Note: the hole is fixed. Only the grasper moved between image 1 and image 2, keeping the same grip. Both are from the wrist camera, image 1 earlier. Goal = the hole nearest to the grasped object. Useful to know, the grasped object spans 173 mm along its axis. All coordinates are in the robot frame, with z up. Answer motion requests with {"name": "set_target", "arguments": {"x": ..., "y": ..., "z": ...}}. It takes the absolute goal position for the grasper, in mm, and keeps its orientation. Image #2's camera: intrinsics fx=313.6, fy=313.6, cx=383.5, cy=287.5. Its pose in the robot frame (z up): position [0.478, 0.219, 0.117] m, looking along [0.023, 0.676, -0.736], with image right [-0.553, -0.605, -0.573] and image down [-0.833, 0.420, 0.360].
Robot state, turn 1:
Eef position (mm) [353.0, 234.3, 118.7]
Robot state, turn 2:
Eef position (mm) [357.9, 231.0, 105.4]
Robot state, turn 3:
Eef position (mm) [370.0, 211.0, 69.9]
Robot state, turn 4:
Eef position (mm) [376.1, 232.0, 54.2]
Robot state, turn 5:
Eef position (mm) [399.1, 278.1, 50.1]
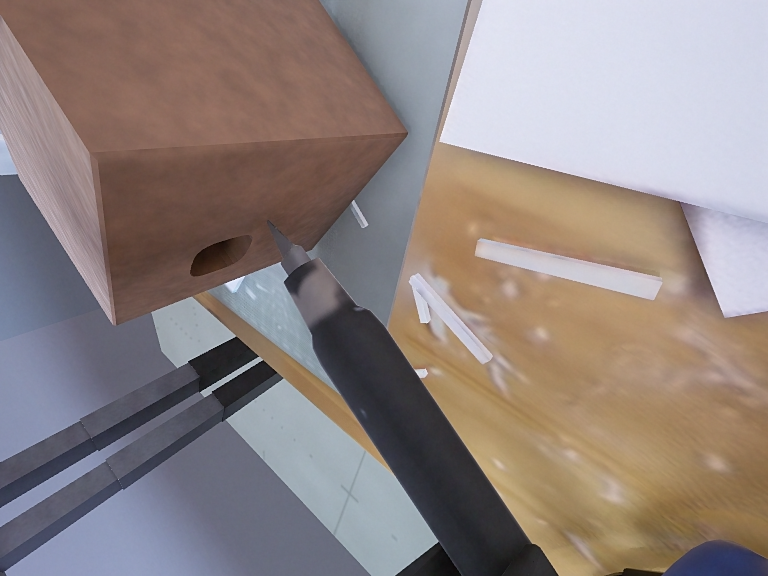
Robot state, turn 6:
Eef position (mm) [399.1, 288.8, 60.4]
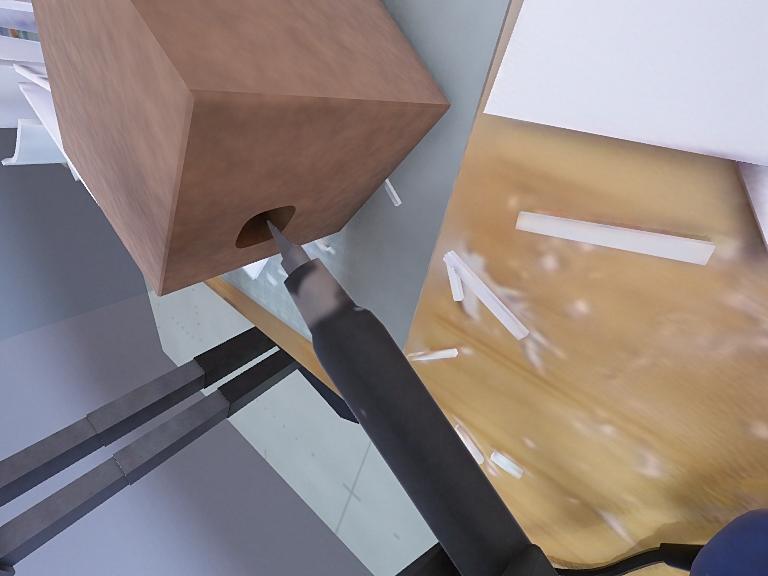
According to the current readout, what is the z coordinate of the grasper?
60.4 mm

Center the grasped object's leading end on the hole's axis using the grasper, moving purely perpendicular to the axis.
{"name": "set_target", "arguments": {"x": 399.1, "y": 294.7, "z": 57.8}}
